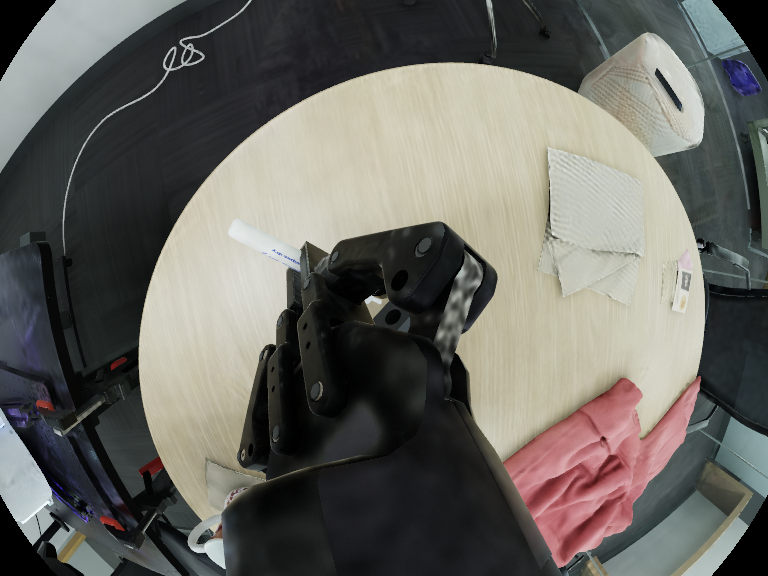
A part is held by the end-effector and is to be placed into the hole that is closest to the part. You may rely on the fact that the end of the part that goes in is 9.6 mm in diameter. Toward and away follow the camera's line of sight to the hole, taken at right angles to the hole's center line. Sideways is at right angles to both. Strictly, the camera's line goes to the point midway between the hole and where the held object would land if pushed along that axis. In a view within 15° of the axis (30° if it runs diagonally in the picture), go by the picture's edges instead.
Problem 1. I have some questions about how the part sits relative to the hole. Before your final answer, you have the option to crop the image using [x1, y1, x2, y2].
[330, 270, 430, 370]
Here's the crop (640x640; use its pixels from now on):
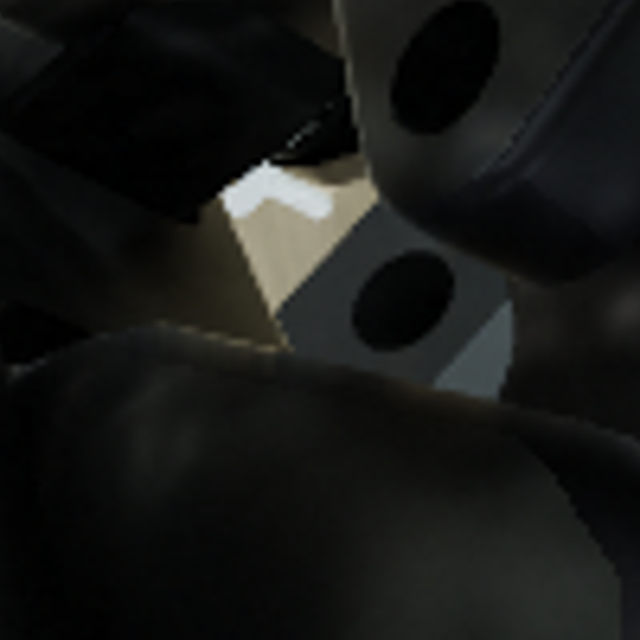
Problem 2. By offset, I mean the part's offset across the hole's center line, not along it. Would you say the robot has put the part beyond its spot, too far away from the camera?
No
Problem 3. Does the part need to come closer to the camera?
No.
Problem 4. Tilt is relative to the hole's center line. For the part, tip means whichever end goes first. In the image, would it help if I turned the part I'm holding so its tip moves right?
No
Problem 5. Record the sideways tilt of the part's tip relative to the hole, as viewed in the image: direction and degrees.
Right, 16°
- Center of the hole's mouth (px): (402, 300)
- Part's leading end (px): (327, 209)
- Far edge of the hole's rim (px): (374, 270)
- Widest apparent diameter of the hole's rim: 118 px
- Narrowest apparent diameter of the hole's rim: 83 px
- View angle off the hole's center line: 45 degrees
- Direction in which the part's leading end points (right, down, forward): [0.72, 0.39, 0.58]
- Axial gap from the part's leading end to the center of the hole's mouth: 20 mm
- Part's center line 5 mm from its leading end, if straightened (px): (301, 182)
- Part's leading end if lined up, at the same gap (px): (305, 197)
